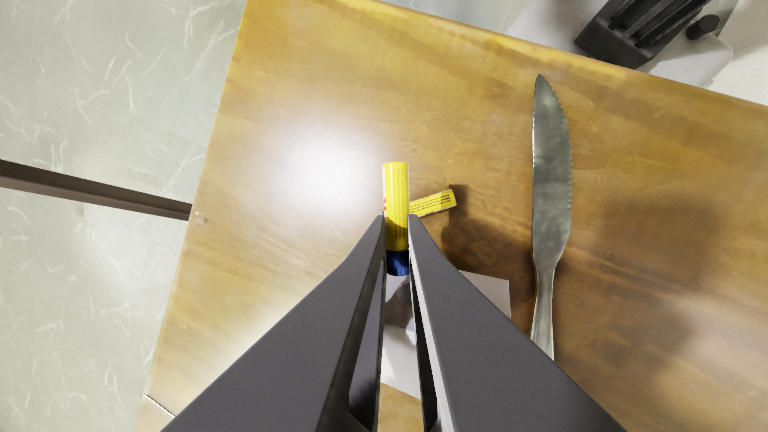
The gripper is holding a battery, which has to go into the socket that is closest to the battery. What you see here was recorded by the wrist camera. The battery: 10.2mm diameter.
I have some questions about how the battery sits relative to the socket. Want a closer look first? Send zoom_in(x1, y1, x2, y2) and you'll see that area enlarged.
zoom_in(290, 160, 470, 340)
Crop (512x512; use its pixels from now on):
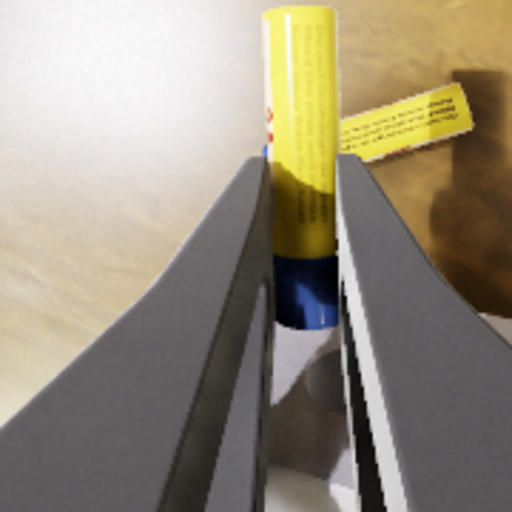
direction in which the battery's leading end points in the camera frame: [0.04, 1.00, 0.09]
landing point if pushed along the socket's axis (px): (312, 383)
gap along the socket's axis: 11 mm
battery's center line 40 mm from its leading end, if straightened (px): (298, 52)
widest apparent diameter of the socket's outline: 90 px
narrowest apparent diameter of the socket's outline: 66 px
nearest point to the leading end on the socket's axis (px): (350, 322)
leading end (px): (310, 325)
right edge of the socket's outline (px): (395, 380)
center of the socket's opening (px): (350, 380)

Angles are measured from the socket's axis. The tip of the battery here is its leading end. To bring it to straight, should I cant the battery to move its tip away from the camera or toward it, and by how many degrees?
Tip away from the camera, 21°
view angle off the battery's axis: 70 deg
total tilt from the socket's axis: 21 deg
